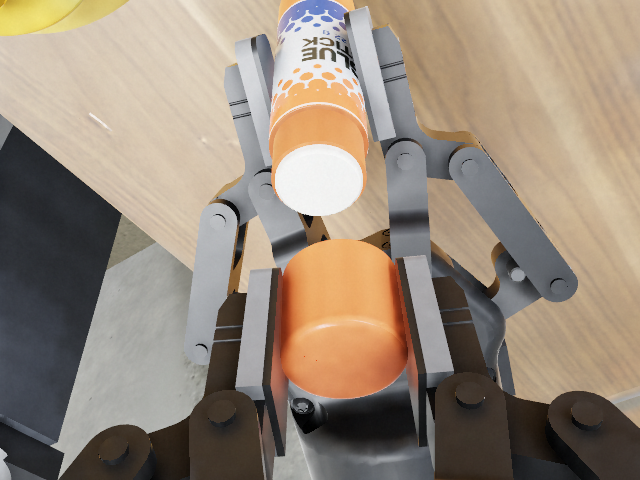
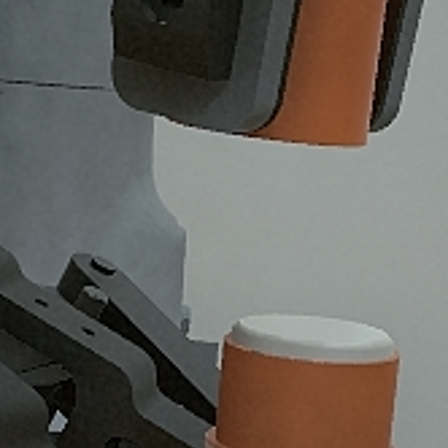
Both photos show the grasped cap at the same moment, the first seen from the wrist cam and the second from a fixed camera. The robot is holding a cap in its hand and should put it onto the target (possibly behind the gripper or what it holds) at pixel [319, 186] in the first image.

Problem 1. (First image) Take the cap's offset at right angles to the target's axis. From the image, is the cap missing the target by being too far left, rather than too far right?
No

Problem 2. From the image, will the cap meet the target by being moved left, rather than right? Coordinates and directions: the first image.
Yes

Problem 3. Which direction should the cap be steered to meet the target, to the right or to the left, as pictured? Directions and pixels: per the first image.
It should be steered to the left.

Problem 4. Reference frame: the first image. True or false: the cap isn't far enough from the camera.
False

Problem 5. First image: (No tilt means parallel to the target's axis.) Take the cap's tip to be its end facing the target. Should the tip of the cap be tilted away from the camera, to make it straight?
No

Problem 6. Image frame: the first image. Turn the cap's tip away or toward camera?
toward

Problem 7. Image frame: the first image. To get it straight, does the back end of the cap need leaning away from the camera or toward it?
Away from the camera
